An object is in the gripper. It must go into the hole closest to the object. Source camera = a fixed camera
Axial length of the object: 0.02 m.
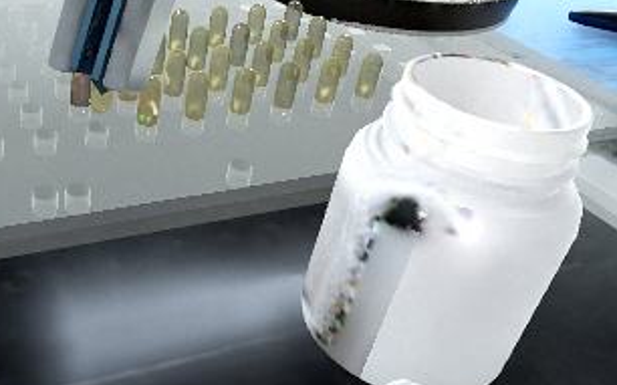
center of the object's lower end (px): (98, 112)
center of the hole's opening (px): (97, 127)
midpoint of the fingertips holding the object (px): (97, 77)
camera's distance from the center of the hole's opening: 21.4 cm
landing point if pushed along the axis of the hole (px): (96, 132)
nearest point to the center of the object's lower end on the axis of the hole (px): (98, 107)
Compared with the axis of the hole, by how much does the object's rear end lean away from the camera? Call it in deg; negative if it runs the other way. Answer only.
6
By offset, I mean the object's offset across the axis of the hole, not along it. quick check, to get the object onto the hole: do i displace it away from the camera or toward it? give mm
away from the camera, 3.1 mm
